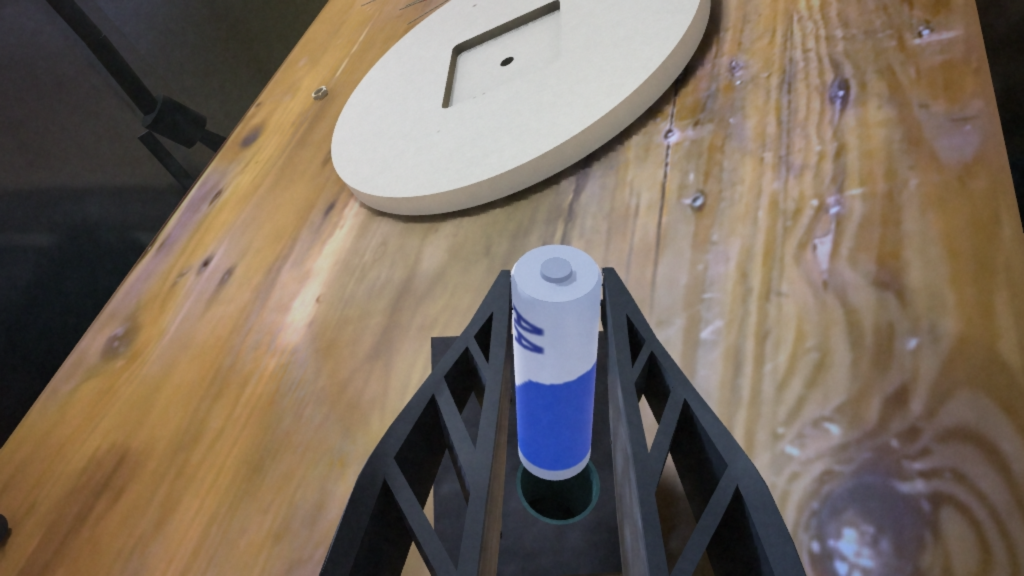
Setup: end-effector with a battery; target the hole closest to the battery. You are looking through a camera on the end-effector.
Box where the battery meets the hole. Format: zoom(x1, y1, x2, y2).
zoom(440, 276, 740, 576)
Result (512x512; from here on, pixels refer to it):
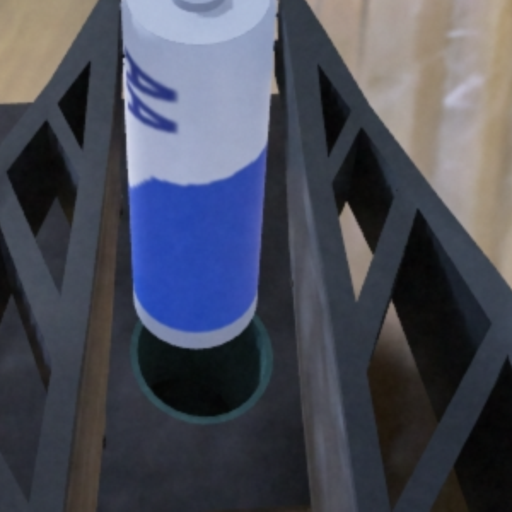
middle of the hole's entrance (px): (201, 353)
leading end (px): (195, 299)
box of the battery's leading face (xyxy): [134, 249, 256, 353]
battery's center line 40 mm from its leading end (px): (197, 61)
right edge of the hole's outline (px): (264, 370)
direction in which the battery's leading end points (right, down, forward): [0.03, 0.72, 0.69]
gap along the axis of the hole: 12.2 mm
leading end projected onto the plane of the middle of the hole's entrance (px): (186, 340)
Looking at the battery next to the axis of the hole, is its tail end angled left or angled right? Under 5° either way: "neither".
left
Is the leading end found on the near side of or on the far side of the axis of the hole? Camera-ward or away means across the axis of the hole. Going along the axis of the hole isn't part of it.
far side
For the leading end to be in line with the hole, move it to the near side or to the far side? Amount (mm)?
near side, 1.1 mm
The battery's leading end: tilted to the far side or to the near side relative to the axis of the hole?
near side
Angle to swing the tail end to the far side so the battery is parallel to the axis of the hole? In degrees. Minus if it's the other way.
-9
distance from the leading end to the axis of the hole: 2.5 mm
